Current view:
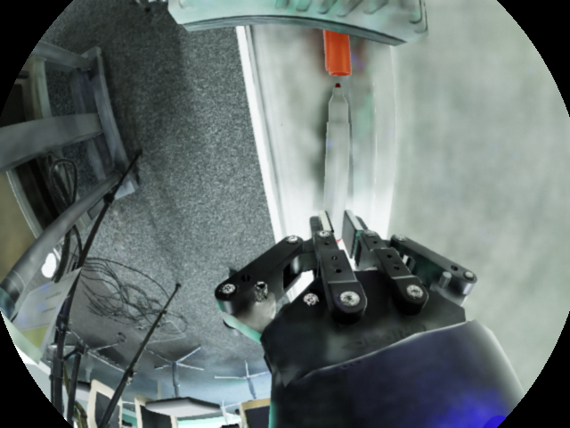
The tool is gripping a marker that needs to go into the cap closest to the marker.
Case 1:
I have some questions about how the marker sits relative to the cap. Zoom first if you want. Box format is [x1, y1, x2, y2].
[280, 40, 380, 140]
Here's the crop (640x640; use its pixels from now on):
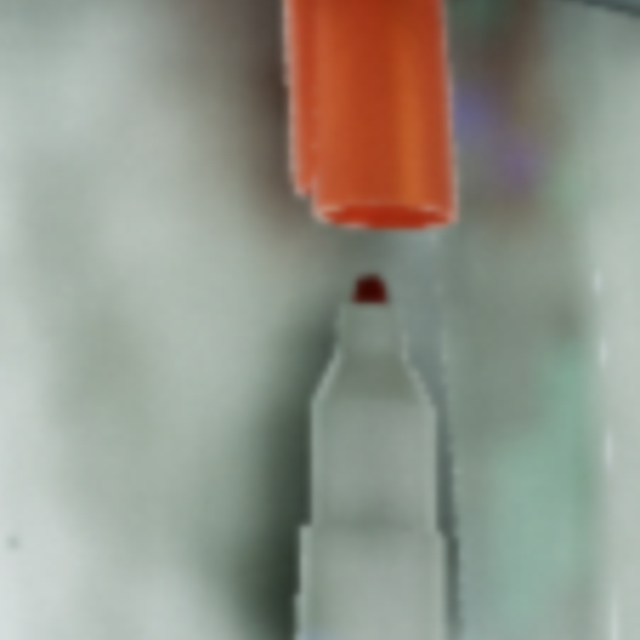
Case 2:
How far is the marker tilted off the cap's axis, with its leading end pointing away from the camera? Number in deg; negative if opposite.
8
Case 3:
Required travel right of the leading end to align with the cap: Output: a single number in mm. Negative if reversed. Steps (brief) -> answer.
Leading end at [370, 276], cap at [385, 216]
Gap along the axis ≈ 6.8 mm
Pushed straight in, it lands at [368, 220]
Its miss has a component of 17.3 px left
Scale that way ≈ 8.98 px/mm
Offset = 17.3 / 8.98 = 1.9 mm
=> 1.9
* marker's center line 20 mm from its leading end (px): [372, 444]
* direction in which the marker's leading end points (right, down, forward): [-0.01, -0.94, -0.35]
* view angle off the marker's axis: 74 degrees
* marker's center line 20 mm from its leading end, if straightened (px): [373, 446]
